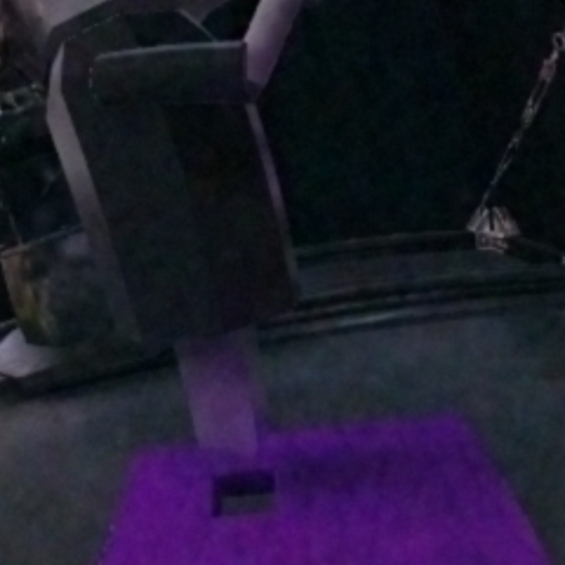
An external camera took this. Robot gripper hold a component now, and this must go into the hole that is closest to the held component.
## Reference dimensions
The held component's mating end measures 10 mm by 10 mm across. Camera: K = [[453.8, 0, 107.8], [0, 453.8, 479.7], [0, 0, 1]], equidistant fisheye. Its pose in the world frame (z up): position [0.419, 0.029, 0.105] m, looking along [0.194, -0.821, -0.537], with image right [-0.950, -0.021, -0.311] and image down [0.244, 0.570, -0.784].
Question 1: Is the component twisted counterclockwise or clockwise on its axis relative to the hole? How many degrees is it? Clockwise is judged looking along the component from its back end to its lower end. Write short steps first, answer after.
Across its lower end, its midline runs from (216, 453) to (263, 453)
Matched to the hole, that would run from (216, 456) to (263, 450)
So it's rolled about 12° clockwise
=> 12 deg clockwise
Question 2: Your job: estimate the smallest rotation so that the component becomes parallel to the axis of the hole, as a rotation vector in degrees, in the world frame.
[-4, 1, 0]
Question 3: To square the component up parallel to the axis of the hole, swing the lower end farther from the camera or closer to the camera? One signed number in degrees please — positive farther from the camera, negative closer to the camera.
4
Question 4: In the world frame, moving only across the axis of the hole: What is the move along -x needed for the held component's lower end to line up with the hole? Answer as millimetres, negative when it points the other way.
0.0
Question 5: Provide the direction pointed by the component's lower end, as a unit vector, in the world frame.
[0.02, 0.06, -1.00]
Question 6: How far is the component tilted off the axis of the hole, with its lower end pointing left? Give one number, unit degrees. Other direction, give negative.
1
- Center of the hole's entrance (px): (245, 490)
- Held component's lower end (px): (239, 453)
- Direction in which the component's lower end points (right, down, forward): [0.29, 0.82, 0.49]
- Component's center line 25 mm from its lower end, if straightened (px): (208, 308)
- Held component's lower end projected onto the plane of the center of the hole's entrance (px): (247, 495)
